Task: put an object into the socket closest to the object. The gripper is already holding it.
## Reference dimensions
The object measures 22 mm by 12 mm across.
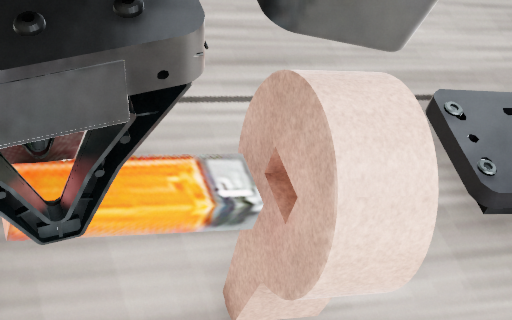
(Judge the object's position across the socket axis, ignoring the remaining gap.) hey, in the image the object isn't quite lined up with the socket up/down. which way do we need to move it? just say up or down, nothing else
up

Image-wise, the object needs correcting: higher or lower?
Higher

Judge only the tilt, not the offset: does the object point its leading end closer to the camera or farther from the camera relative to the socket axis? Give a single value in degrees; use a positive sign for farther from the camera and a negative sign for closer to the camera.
+1

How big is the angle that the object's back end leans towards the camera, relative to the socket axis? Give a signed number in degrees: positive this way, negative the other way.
+1
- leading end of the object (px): (247, 190)
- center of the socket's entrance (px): (280, 184)
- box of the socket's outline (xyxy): [264, 146, 297, 224]
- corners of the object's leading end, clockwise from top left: (242, 153), (263, 204), (252, 229), (231, 178)
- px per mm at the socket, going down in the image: 3.1
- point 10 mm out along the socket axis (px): (252, 185)
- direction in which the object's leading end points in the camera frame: [0.90, -0.01, 0.43]
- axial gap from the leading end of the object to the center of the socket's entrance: 12.5 mm
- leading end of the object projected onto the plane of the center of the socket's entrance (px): (282, 189)
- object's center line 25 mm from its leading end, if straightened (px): (173, 193)
